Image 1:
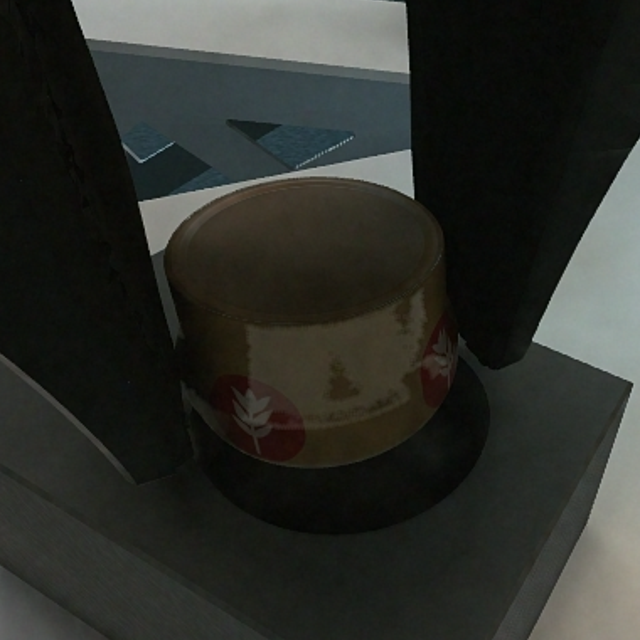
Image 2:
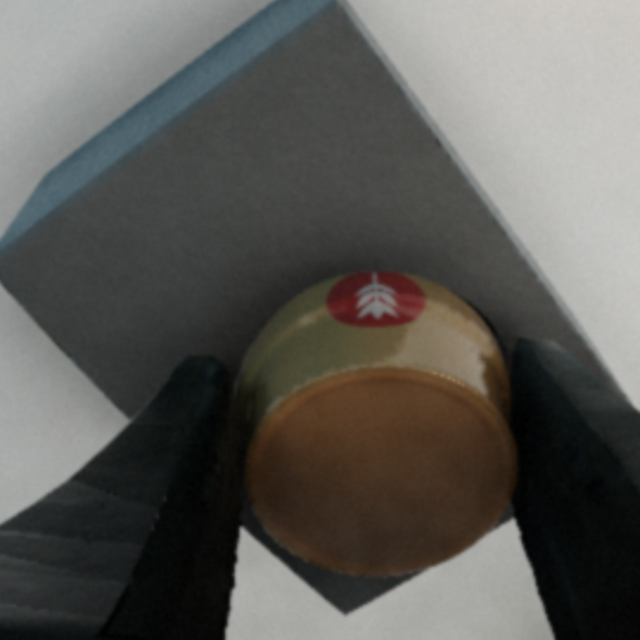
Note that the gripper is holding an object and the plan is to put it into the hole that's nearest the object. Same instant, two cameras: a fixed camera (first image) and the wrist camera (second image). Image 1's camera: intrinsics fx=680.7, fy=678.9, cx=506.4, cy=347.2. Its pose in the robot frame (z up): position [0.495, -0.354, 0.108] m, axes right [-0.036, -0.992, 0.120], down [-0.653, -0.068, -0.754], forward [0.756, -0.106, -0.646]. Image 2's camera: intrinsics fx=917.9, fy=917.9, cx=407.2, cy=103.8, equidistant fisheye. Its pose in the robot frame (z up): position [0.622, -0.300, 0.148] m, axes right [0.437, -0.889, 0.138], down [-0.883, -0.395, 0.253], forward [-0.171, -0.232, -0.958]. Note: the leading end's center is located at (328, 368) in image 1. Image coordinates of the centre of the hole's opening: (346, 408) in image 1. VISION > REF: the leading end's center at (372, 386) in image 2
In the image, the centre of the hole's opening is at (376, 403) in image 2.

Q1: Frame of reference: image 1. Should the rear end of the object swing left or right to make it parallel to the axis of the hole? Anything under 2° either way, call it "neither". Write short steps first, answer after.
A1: Leading end at (328, 368)
20 mm back along its center line: (310, 248)
If it were straight, that would be at (320, 247)
The difference has a component of 9.1 px left
At about 8.58 px/mm, that's 9.1 / 8.58 = 1.1 mm
Its rear end leans asin(1.1 / 20) = 3° that way, so its leading end points right
Answer: Right
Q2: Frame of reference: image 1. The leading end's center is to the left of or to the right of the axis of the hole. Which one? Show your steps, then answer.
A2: Leading end at (328, 368), hole at (346, 408)
Gap along the axis ≈ 3.4 mm
Pushed straight in, it lands at (329, 385)
Its miss has a component of 15.7 px left
Scale that way ≈ 7.31 px/mm
Offset = 15.7 / 7.31 = 2.1 mm
Answer: Left
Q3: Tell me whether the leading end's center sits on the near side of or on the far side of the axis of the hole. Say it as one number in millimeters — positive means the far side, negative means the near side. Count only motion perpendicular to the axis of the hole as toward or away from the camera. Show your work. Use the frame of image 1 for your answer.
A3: Image 1: leading end at (328, 368), hole at (346, 408)
Image 2: leading end at (372, 386), hole at (376, 403)
Let g be the gap along the axis, d the offset away from image 1's camera, and s the offset to the right in image 1
s ≈ -2.2 mm
In image 1 it looks 5.8 mm out along the axis: 0.69 g + 0.72 d + 0.01 s = 5.8
In image 2 it looks -2.5 mm out along the axis: 0.56 g - 0.76 d + 0.34 s = -2.5
Solving: g = 3.4 mm, d = 4.8 mm
Answer: +4.8
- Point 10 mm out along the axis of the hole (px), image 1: (343, 355)
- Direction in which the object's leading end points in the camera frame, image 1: [-0.07, 0.75, 0.66]
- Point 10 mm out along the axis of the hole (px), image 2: (384, 444)
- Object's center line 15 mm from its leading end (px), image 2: (379, 449)
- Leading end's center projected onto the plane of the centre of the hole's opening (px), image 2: (370, 373)
